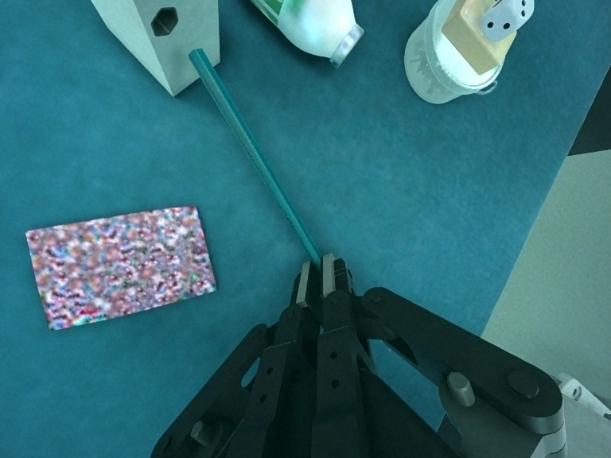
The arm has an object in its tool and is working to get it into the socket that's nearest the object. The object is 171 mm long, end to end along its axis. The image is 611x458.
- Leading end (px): (194, 52)
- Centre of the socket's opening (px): (165, 22)
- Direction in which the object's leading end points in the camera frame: [-0.46, -0.80, -0.38]
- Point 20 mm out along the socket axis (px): (205, 68)
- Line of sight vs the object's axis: 71°
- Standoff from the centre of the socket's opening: 9.9 mm
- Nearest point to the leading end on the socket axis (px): (185, 45)
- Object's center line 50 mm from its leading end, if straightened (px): (275, 145)
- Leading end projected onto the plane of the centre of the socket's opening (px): (176, 30)
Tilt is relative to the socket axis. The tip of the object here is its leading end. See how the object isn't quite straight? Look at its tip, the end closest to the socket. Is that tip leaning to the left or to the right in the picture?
Right
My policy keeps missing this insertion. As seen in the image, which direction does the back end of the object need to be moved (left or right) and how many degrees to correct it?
Right, 13 degrees
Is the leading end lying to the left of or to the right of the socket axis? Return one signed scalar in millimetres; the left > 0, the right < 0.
-1.0
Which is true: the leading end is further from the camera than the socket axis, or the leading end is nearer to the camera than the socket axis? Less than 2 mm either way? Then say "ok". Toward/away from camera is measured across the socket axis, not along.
Further
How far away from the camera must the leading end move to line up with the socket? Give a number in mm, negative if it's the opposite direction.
-7.7
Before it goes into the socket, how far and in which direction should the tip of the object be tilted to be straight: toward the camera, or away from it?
6° away from the camera
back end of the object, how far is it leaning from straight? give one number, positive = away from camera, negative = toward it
+6°
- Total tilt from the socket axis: 15°
